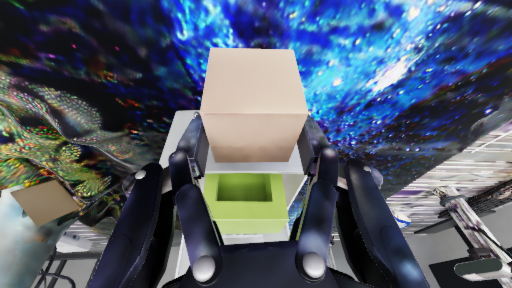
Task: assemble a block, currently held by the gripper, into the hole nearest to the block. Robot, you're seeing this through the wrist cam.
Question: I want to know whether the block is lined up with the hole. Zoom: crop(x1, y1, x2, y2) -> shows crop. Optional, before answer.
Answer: crop(150, 20, 370, 240)
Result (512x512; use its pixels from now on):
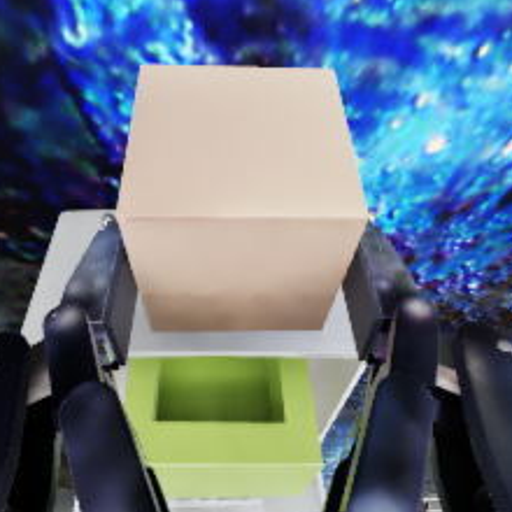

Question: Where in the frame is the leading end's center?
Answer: (235, 261)

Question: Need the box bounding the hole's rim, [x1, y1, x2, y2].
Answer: [151, 310, 285, 423]

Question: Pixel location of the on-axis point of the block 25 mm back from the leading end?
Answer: (237, 216)

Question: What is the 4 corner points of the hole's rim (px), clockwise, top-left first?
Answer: (162, 310), (273, 315), (285, 423), (151, 421)

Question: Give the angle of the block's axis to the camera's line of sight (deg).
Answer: 36

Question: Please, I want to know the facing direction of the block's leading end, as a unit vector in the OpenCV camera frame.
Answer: [-0.05, 0.53, 0.84]

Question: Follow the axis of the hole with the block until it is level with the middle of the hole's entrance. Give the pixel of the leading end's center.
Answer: (218, 362)

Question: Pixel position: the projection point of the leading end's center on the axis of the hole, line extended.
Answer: (236, 262)

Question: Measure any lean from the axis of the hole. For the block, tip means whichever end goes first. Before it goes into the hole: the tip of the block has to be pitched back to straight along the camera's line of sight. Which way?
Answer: Toward the lens

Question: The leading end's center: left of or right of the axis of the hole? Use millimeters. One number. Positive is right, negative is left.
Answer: 0

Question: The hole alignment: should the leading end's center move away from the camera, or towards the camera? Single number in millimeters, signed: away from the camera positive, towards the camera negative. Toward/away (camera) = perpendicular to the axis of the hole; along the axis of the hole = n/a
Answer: 0

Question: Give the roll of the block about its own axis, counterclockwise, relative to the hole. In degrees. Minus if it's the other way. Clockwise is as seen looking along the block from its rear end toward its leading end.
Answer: 0

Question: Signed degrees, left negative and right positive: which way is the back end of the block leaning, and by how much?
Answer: -4°

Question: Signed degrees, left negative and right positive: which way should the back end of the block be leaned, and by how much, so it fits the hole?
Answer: +4°
